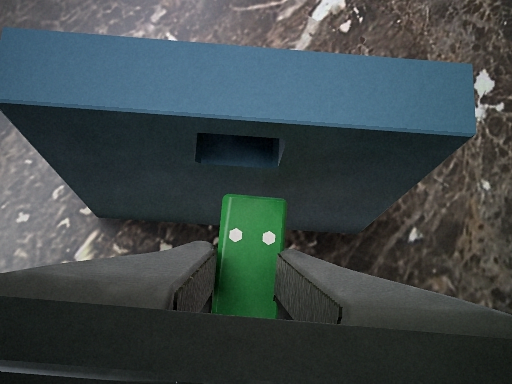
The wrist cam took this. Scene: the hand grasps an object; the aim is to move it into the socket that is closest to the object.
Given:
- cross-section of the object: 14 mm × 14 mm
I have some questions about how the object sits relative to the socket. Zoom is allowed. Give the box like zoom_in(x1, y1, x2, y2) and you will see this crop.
zoom_in(150, 110, 410, 370)
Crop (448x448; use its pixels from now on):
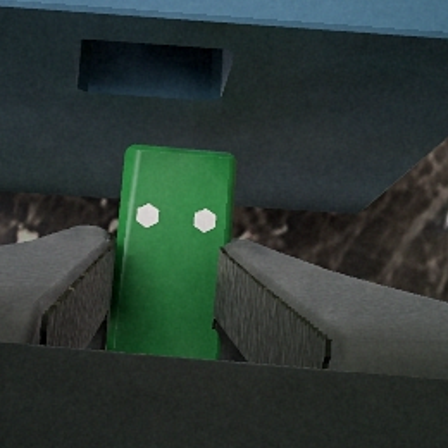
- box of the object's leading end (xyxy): [125, 141, 238, 175]
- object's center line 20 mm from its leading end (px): (167, 313)
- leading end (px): (179, 159)
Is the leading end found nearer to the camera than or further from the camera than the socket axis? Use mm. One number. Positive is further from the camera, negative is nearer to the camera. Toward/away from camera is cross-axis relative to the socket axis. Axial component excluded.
7.4
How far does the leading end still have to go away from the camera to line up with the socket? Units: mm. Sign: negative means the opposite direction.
-7.4
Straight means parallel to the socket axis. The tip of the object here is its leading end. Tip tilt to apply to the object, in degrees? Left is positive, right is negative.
+1.5°
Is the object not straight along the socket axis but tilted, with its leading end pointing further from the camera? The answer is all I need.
no
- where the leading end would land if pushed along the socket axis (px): (183, 93)
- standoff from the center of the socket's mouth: 9.2 mm
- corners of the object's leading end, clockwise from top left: (125, 141), (238, 151), (228, 175), (127, 166)
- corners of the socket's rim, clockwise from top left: (71, 38), (236, 49), (219, 101), (77, 91)
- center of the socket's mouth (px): (151, 72)
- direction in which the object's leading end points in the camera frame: [0.08, -0.97, 0.25]
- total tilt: 2.3 degrees
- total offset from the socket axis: 8.6 mm
